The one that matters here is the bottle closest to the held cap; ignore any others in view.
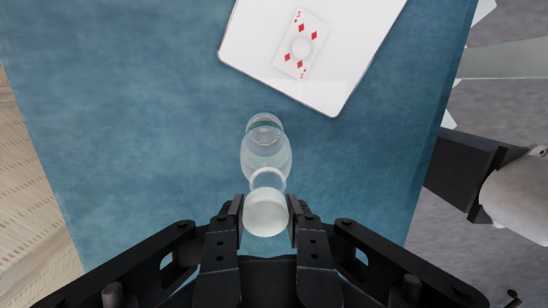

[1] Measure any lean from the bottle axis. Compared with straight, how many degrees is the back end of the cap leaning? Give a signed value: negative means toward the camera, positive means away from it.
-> +4°
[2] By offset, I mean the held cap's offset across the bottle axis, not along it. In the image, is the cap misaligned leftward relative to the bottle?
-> Yes
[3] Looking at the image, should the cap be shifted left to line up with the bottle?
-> No
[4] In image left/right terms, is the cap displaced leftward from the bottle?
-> Yes
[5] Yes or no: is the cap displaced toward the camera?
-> No
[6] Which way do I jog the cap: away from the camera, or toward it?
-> toward
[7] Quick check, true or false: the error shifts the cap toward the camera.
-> False
